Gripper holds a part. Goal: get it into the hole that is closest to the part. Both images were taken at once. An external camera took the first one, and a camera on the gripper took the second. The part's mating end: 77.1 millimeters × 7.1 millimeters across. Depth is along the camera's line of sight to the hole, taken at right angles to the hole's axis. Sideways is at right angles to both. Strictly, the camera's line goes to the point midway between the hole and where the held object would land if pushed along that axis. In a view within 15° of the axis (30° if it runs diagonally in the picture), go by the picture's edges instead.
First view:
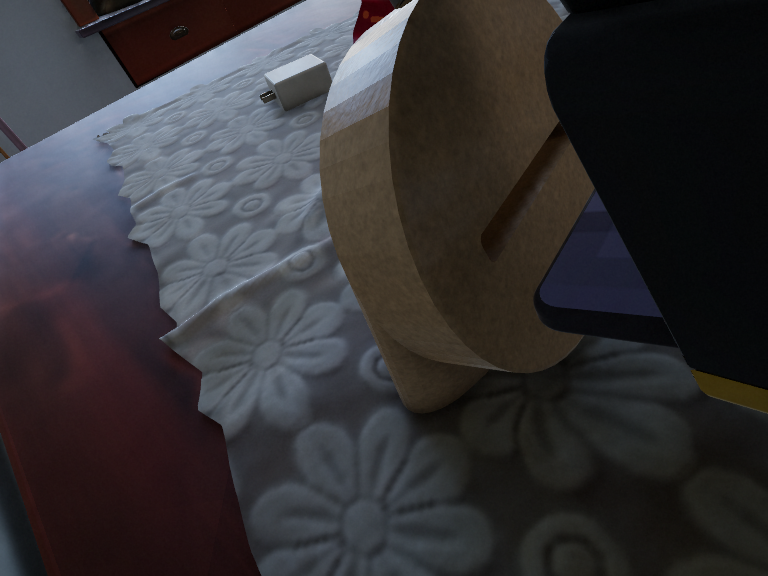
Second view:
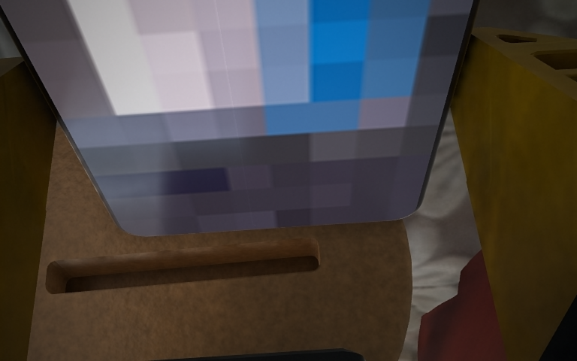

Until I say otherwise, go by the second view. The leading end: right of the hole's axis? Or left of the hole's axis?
right
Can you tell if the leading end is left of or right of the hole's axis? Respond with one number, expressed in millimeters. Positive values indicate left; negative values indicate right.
-26.5
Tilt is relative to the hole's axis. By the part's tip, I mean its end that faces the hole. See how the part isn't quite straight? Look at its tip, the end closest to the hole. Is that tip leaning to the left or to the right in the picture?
Left
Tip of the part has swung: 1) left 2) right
1
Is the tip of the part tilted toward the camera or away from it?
toward
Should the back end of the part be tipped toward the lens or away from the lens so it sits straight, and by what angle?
Toward the lens, 5°
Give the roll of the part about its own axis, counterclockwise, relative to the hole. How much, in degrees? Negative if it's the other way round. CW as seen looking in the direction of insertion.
-1
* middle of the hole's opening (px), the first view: x=535, y=176
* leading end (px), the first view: x=580, y=219
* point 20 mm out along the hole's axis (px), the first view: x=595, y=162
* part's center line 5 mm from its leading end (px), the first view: x=600, y=218
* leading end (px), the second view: x=269, y=220
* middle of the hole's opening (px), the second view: x=182, y=265
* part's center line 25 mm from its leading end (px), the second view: x=262, y=166
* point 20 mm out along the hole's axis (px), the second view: x=168, y=241
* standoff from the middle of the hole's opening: 23.5 mm
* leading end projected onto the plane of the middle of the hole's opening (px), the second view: x=274, y=251
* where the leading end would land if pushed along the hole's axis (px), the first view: x=506, y=229
